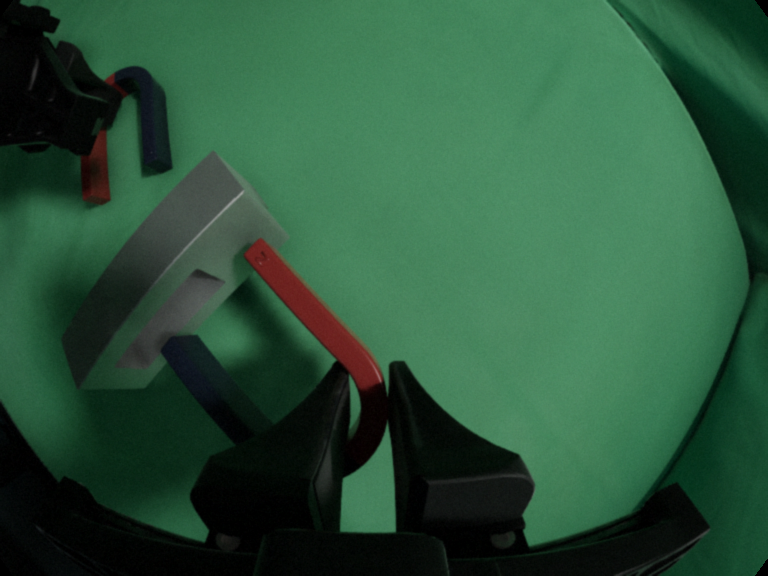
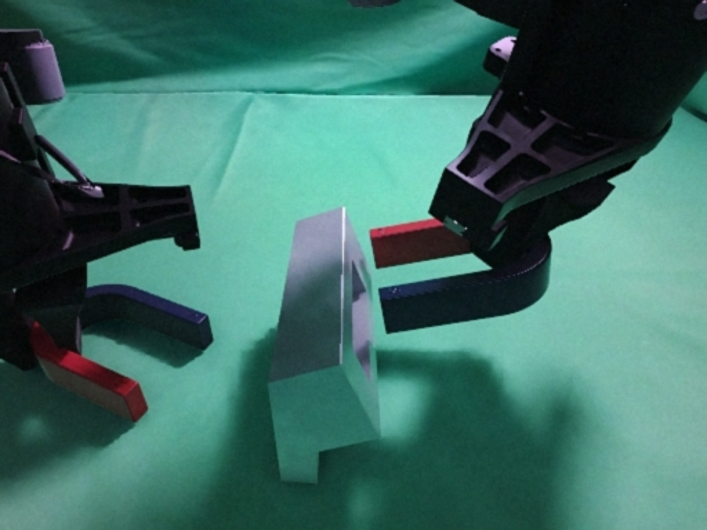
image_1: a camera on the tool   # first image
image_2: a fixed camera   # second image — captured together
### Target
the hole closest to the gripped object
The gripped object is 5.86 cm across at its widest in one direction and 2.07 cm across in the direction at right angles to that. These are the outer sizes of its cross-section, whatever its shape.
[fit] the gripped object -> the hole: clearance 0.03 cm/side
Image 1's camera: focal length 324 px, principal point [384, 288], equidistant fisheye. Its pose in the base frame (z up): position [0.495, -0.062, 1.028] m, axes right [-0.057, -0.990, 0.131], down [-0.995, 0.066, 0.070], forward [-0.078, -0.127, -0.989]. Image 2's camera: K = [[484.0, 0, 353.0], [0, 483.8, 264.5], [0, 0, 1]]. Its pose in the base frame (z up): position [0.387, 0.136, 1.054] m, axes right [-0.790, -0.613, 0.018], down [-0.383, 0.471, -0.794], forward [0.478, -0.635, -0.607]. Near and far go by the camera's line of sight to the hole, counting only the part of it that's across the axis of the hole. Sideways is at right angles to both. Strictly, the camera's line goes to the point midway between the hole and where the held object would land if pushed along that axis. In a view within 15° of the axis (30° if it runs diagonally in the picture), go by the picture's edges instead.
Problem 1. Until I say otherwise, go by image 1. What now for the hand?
Tilt the gripped object's rear end 6.2 deg left and 7.7 deg closer to the camera, pivoting on its leading end. Shift the gripped object 0.0232 m left and 0.0107 m farther from the camera. Then guide it straight in.
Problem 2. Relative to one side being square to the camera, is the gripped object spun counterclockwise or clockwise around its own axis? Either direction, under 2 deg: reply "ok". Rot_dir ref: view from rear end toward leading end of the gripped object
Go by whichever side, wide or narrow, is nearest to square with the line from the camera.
Counterclockwise
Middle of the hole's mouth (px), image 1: [166, 325]
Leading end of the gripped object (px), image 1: [216, 297]
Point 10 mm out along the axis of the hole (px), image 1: [176, 344]
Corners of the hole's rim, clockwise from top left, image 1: [196, 267], [226, 281], [147, 369], [113, 367]
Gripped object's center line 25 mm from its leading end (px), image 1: [257, 347]
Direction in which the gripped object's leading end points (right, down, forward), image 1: [-0.70, -0.71, 0.05]
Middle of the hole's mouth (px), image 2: [360, 316]
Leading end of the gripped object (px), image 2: [376, 277]
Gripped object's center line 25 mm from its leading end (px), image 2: [428, 269]
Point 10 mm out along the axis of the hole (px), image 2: [382, 310]
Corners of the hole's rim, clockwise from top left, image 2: [352, 258], [366, 291], [371, 385], [352, 349]
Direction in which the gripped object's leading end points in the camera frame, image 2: [-0.98, 0.17, 0.07]
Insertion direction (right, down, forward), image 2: [-0.94, 0.28, 0.19]
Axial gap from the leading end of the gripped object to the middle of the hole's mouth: 0.0078 m
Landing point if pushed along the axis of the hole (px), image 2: [360, 282]
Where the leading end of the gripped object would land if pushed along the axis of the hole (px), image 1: [206, 283]
